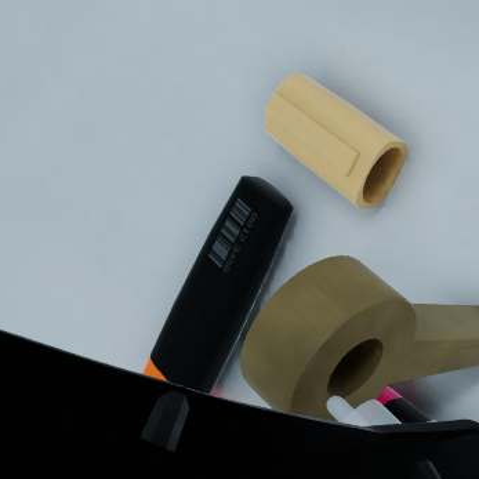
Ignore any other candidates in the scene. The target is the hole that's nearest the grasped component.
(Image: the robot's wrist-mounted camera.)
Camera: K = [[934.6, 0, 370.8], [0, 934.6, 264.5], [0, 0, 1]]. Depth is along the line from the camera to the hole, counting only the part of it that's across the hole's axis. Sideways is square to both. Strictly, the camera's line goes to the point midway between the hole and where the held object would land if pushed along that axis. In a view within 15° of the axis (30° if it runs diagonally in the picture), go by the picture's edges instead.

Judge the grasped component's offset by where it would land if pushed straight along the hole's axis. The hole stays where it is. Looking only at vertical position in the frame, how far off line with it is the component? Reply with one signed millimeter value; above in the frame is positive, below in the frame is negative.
-7.9 mm
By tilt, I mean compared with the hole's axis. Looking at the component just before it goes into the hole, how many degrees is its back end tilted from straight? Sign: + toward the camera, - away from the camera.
-4°
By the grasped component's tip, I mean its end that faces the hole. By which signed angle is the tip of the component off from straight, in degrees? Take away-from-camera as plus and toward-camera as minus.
-4°
